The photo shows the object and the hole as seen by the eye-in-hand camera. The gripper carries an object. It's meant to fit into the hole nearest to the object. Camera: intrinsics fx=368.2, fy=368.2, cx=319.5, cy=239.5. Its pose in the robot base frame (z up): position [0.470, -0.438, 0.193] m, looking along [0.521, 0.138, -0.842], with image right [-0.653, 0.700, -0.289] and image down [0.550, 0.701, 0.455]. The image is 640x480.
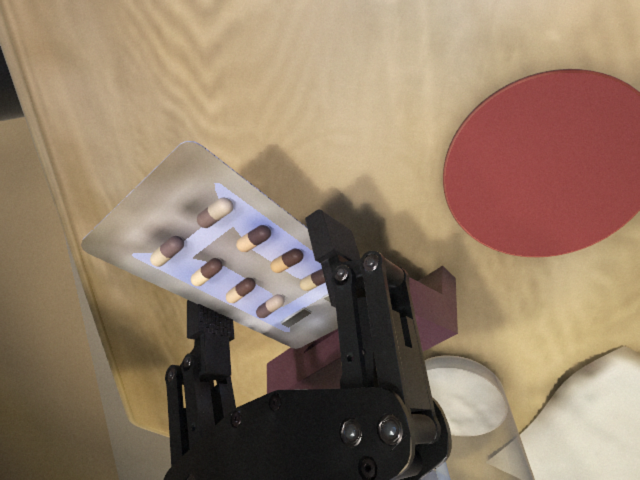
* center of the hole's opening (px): (340, 326)
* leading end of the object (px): (344, 325)
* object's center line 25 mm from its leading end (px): (309, 304)
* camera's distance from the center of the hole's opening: 19.2 cm
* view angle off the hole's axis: 49.3°
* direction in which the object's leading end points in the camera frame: [0.63, 0.49, 0.60]

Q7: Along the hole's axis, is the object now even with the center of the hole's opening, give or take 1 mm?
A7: no
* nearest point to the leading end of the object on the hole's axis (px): (329, 322)
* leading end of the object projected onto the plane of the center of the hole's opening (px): (356, 329)

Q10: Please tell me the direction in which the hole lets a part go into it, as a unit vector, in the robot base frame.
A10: [0.00, 0.87, -0.50]

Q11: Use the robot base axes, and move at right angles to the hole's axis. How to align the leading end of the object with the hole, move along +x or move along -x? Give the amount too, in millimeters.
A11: 9.7 mm +x

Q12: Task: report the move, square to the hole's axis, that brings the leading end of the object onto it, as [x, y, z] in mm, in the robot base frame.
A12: [9.7, -3.0, -5.3]

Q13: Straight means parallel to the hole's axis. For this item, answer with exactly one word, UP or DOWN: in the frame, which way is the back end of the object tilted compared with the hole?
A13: UP

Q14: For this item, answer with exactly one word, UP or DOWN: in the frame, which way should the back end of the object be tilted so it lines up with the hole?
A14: DOWN

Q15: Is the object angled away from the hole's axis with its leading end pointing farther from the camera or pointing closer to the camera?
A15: farther

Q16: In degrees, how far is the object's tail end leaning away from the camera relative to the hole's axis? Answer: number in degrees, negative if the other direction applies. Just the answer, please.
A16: -6.9

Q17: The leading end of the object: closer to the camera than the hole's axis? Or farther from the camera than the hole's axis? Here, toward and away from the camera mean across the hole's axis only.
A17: closer

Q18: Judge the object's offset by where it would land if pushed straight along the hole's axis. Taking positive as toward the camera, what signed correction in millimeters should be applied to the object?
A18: -11.4 mm

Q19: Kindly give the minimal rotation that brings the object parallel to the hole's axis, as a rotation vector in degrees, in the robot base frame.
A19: [-1, 5, 9]
